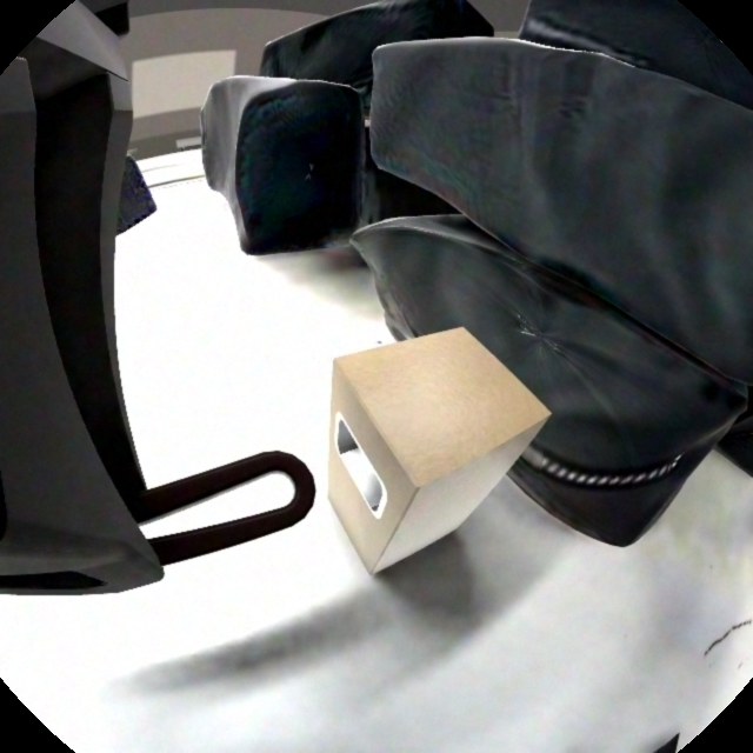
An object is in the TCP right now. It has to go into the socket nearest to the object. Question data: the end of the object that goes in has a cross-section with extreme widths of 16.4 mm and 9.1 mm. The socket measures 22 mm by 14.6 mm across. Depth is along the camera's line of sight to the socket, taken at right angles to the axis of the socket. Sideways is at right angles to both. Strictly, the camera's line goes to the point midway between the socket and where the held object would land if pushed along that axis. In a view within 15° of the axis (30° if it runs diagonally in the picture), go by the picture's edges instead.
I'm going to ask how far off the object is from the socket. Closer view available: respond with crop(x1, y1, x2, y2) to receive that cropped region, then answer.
crop(90, 210, 530, 650)
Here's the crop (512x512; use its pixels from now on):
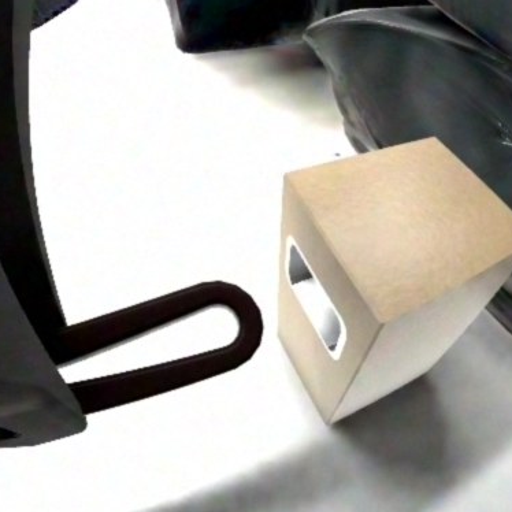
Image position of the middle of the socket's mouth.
(311, 298)
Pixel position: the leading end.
(258, 311)
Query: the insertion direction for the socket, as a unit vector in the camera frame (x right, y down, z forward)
[0.87, -0.25, 0.43]
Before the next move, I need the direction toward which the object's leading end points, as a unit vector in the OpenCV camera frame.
[0.87, -0.27, 0.42]
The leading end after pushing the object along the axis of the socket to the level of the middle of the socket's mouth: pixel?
(317, 289)
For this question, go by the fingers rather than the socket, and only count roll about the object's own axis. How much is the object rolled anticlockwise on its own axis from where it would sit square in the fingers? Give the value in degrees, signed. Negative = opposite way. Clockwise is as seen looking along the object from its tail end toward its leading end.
-22
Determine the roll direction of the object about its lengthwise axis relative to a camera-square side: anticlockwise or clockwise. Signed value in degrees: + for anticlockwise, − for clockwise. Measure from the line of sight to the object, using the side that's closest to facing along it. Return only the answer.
3
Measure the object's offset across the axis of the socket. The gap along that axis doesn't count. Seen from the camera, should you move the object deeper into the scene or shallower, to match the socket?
Deeper
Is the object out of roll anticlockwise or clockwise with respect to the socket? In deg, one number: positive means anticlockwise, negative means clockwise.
-24
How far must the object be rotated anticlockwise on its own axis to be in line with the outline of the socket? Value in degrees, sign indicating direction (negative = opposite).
24
